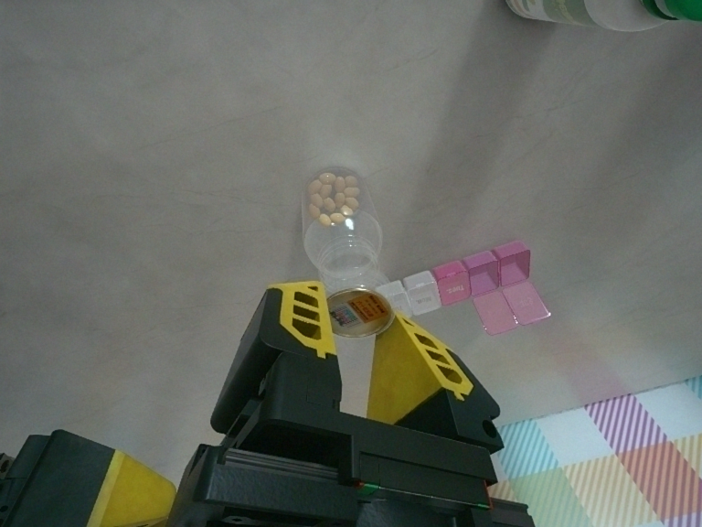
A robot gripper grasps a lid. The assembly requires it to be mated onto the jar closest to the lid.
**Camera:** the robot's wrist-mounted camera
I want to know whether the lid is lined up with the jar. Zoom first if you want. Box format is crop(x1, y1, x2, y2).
crop(280, 230, 400, 350)
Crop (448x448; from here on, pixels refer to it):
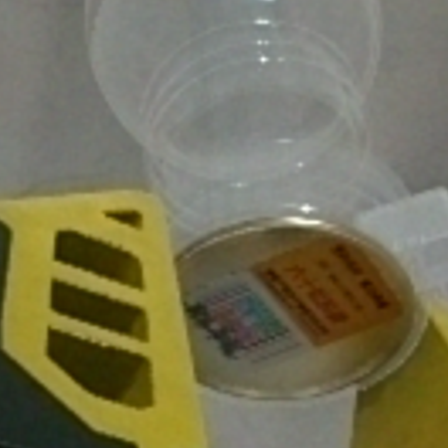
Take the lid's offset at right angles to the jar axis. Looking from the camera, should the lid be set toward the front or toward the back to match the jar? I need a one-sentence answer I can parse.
It should be set toward the back.
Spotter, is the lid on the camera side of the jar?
Yes
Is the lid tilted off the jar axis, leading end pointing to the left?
No
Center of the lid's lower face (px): (277, 236)
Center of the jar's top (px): (263, 169)
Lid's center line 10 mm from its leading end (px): (280, 289)
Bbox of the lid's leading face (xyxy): [137, 129, 416, 328]
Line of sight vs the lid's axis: 45°
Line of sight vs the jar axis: 43°
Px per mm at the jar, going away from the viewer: 4.9
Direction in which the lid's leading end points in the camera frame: [-0.03, -0.64, 0.77]
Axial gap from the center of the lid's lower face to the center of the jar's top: 15.8 mm
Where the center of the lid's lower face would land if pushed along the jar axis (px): (262, 161)
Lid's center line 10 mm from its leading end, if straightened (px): (288, 289)
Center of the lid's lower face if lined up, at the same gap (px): (278, 244)
